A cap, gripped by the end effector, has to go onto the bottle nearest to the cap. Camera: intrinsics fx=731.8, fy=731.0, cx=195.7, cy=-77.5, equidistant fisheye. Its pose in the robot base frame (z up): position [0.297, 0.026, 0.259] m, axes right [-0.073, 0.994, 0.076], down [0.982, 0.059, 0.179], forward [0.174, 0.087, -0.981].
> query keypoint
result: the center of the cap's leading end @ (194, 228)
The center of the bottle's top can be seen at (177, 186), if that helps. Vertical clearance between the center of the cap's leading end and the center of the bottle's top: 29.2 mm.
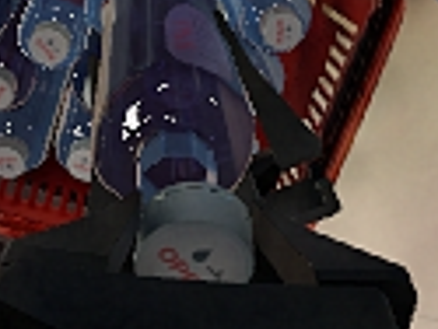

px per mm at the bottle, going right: 3.1
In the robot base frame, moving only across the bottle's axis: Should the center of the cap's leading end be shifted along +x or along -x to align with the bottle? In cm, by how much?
+x, 0.3 cm
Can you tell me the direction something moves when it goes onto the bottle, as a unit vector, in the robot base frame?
[0.00, 0.00, -1.00]
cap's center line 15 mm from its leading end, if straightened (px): (199, 258)
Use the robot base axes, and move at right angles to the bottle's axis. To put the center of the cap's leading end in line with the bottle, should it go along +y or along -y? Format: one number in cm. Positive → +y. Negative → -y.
-0.3
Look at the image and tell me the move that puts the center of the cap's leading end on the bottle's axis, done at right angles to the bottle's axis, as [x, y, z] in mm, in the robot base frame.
[3.1, -3.3, 0.0]
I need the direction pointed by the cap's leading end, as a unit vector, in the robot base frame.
[0.01, 0.09, -1.00]
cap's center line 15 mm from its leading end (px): (194, 258)
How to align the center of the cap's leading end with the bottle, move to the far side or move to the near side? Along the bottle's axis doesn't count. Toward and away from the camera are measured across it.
far side
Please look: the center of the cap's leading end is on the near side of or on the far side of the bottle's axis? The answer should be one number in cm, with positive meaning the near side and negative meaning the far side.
0.3
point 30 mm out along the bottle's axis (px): (182, 238)
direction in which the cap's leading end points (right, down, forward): [0.01, -0.17, 0.99]
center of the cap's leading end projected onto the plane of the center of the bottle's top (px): (188, 178)
